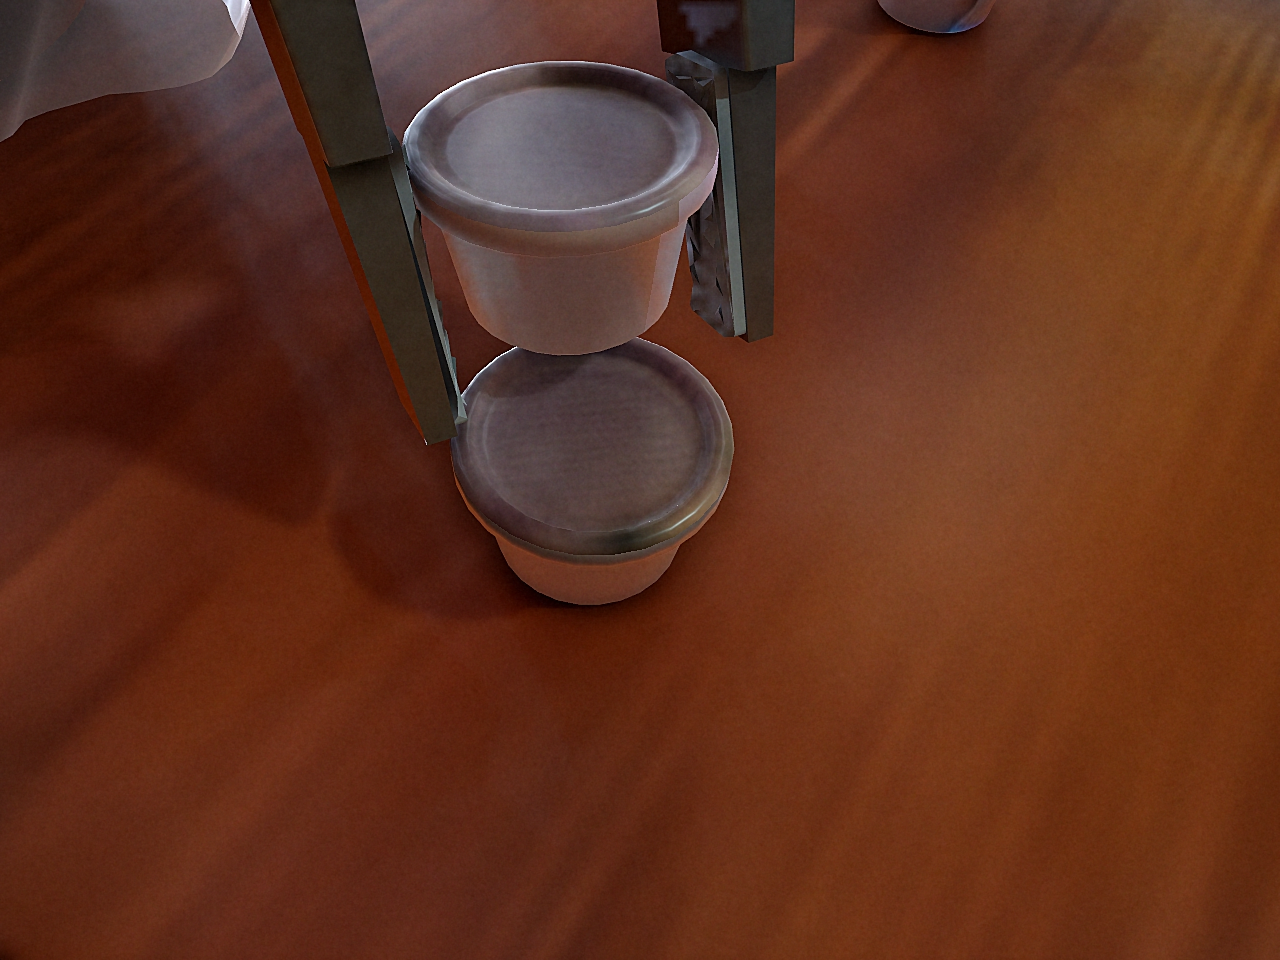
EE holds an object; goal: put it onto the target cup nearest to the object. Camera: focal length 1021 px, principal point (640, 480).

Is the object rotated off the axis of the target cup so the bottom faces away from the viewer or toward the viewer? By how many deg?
Toward, 6°
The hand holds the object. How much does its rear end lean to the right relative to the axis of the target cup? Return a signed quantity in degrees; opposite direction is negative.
-3
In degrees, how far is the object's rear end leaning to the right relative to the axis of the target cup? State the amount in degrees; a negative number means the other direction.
-3
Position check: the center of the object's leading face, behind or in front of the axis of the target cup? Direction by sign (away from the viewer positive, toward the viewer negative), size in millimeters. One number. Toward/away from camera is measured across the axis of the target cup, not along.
19
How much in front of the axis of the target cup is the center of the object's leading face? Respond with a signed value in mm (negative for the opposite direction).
-19
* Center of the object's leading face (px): (569, 292)
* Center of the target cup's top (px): (593, 429)
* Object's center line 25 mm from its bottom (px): (560, 138)
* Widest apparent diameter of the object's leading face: 203 px
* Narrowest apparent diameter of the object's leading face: 127 px
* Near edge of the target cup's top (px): (591, 552)
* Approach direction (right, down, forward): [-0.06, 0.58, 0.81]
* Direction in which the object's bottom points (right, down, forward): [-0.01, 0.66, 0.75]
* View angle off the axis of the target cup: 38°
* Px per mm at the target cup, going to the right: 6.9
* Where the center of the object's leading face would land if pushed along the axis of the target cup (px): (568, 330)
